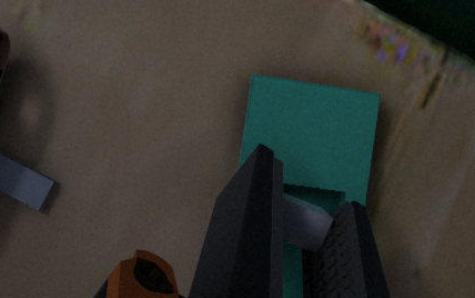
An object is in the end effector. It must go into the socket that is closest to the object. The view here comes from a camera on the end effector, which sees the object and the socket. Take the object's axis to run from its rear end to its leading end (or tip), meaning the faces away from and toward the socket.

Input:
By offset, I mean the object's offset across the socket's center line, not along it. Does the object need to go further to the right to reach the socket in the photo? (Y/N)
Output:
Y

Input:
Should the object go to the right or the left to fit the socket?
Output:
It should go to the right.

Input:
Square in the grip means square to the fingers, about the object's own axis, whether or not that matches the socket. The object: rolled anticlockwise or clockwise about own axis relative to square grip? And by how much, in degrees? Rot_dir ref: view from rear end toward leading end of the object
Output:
9 deg anticlockwise

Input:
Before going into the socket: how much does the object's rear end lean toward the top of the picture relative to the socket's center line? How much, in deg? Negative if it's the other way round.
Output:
-10

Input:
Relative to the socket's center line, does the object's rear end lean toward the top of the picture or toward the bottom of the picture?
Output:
Down

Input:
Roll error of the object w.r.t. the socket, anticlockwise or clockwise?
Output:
Clockwise

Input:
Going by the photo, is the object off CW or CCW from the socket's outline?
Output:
It's off 15° CW.

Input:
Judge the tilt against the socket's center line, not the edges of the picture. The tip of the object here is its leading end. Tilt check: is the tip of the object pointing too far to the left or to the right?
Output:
left

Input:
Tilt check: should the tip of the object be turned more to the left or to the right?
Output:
right

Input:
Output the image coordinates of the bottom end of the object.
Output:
(281, 211)

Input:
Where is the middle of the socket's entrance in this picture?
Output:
(309, 205)

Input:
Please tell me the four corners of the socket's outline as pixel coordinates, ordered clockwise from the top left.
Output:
(277, 182), (346, 192), (341, 227), (272, 218)

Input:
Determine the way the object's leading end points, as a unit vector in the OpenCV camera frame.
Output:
[-0.24, -0.15, 0.96]

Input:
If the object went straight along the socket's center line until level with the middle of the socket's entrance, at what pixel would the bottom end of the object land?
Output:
(275, 205)

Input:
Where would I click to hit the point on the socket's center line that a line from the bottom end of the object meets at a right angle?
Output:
(319, 211)

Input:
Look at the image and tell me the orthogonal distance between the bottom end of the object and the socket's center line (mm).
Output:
10.3
